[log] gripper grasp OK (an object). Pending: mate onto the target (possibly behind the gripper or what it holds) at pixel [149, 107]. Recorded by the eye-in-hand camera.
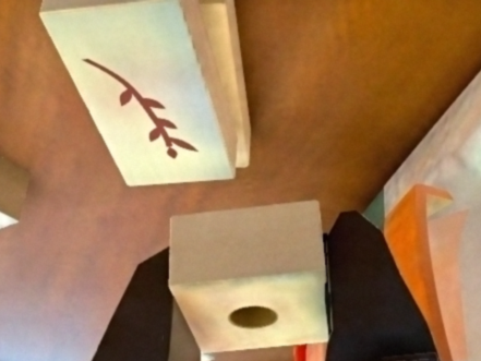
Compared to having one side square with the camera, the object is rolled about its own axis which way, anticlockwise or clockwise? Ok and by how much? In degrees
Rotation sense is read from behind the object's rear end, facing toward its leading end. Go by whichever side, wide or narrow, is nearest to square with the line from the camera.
7° anticlockwise

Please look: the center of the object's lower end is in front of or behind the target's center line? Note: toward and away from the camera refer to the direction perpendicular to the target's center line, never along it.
in front

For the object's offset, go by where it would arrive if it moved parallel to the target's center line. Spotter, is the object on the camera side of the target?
Yes

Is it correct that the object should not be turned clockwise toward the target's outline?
Yes

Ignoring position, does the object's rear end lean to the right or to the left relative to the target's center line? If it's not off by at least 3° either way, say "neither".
right

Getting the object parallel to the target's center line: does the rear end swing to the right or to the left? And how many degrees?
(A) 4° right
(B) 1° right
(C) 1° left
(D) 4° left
D

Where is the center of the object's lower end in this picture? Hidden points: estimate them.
(254, 248)

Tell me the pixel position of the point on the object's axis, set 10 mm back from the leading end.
(256, 290)

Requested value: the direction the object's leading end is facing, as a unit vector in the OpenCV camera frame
[-0.04, -0.85, 0.52]

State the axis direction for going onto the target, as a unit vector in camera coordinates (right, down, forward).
[0.03, -0.86, 0.51]

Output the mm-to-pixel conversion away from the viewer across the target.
2.8

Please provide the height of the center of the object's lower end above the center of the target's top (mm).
41

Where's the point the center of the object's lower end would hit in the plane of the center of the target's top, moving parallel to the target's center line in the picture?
(261, 99)

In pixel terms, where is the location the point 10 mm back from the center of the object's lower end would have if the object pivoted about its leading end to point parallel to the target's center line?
(252, 290)
